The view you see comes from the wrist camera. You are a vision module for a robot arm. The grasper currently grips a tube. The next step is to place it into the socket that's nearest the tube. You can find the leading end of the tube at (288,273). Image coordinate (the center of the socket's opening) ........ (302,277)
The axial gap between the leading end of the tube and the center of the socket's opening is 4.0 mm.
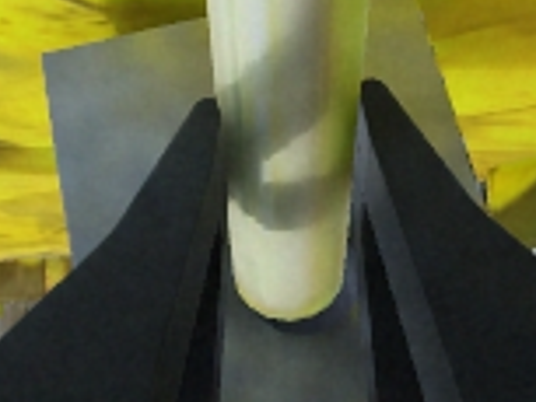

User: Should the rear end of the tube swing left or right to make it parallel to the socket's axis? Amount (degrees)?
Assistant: 1° left

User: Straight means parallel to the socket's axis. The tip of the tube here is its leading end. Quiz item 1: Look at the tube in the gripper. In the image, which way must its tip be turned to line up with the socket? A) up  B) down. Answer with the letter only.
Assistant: A

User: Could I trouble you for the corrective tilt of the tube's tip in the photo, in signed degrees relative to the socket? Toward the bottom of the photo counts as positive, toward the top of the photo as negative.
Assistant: -18°

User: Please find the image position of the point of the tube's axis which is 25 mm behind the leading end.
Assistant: (289,189)

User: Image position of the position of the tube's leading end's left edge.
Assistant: (233,273)

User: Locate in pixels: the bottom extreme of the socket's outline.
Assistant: (303,335)

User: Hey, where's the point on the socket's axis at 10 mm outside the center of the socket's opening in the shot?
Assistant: (302,267)

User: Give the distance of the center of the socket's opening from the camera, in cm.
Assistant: 15.5 cm

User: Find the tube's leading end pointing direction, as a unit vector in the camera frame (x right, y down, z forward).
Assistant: [0.02, 0.73, 0.69]

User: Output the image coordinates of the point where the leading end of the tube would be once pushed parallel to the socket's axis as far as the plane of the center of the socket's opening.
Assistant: (289,277)

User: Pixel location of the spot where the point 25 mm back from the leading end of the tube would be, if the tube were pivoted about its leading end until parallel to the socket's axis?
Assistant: (286,242)

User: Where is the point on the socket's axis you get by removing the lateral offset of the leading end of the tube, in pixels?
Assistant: (302,273)
